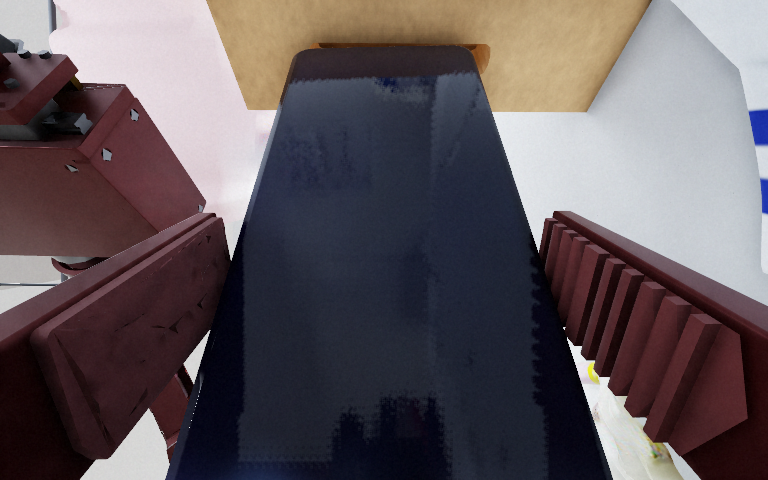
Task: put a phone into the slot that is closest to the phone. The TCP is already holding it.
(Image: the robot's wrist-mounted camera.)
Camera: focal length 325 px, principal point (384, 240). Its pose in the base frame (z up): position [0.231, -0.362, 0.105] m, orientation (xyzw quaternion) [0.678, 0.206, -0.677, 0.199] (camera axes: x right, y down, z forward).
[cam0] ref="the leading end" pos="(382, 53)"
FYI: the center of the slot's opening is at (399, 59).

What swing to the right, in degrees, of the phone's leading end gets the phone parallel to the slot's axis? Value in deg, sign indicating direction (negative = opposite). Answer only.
1

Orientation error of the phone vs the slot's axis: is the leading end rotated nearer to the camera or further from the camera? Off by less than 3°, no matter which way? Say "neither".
neither

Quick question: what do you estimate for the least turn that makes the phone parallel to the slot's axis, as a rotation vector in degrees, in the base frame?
[0, -1, 0]

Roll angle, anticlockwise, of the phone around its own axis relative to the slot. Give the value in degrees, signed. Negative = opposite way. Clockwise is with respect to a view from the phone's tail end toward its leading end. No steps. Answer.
1

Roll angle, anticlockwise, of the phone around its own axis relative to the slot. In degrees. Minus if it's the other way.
1

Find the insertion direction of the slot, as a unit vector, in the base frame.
[-0.92, 0.38, 0.00]

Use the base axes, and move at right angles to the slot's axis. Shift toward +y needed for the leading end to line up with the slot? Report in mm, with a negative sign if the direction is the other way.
-4.8

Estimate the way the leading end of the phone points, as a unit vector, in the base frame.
[-0.93, 0.38, 0.01]

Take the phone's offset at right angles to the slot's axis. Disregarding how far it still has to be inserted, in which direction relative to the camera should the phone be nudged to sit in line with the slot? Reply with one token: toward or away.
away

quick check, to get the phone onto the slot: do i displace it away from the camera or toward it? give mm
away from the camera, 5.5 mm

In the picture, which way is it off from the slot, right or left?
left

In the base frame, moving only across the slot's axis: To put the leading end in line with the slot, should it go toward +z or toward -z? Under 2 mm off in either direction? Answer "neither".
-z
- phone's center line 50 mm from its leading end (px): (383, 126)
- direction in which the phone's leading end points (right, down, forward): [-0.01, -0.82, 0.57]
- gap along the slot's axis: 5.1 mm
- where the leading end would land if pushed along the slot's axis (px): (382, 47)
